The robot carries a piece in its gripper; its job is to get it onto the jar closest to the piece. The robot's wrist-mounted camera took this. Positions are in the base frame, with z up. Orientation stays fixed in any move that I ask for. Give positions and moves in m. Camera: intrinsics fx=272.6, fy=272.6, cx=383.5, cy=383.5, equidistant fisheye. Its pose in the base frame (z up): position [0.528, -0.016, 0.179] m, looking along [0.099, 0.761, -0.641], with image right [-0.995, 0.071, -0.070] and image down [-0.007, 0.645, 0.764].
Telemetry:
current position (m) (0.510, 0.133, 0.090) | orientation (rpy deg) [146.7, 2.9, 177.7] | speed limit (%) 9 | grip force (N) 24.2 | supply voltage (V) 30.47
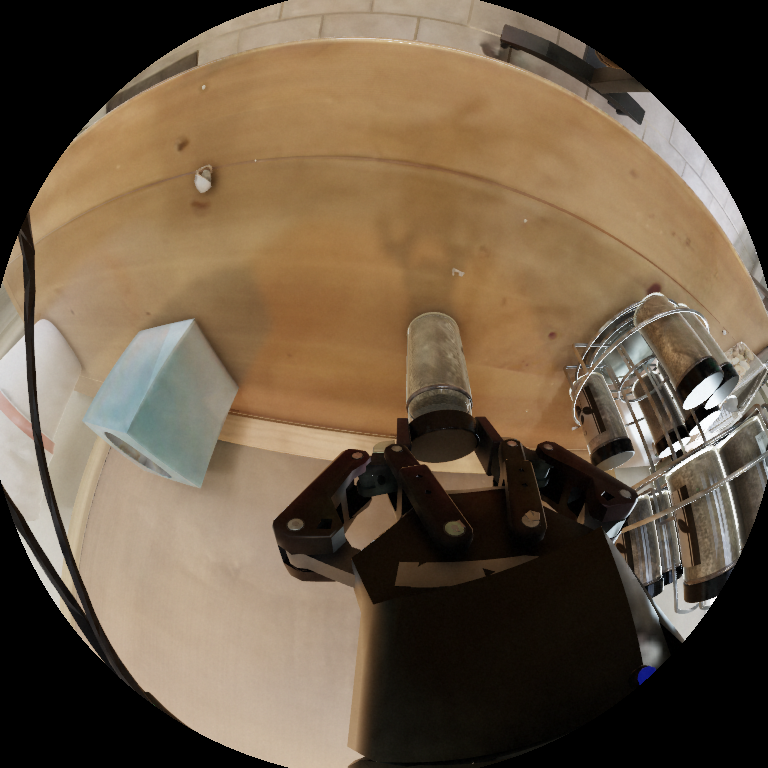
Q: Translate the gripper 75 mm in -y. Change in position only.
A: (0.000, -0.075, 0.000)
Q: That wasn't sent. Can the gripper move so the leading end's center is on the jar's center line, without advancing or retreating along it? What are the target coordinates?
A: (0.511, 0.130, 0.090)
